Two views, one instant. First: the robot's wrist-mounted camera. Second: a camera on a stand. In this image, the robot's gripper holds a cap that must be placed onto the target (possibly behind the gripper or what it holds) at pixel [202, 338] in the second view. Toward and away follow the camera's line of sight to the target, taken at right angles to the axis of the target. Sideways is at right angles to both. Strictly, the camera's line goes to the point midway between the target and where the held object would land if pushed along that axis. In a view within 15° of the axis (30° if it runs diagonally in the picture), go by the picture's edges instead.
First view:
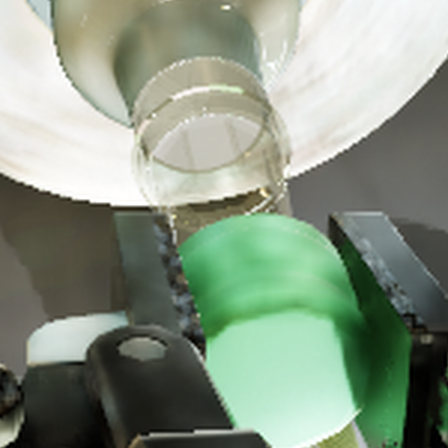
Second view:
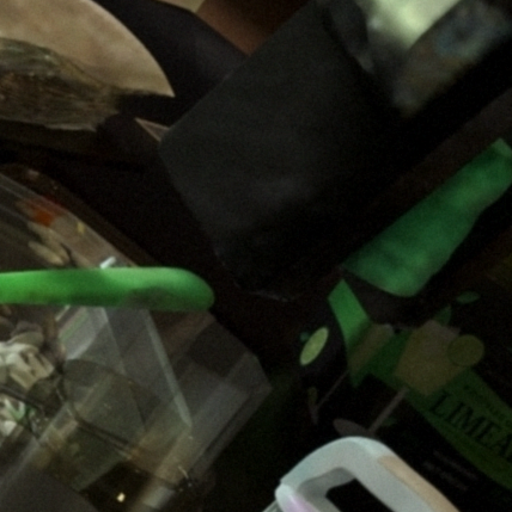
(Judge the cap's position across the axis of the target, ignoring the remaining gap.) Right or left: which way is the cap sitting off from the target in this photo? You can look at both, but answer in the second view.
right
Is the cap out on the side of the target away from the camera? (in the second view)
No
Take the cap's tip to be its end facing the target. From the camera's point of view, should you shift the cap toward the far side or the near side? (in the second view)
The far side
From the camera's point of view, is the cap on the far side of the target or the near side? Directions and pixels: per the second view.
The near side
